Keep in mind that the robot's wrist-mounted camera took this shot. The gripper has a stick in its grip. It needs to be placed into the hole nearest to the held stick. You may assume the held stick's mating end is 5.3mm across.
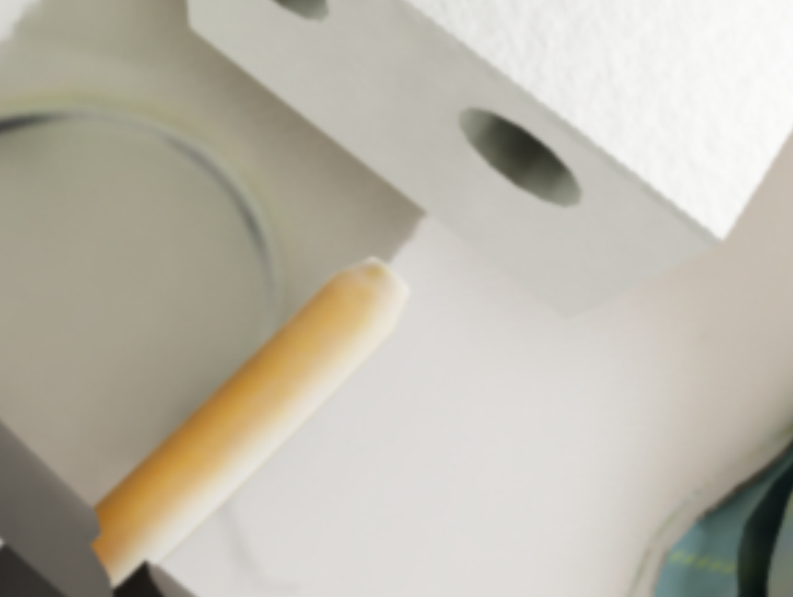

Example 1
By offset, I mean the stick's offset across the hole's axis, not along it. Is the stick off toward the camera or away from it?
toward
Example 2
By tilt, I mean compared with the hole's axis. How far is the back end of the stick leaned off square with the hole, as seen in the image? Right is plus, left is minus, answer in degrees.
-5°
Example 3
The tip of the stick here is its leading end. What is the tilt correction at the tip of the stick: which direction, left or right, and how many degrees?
Left, 5°
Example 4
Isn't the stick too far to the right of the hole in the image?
No
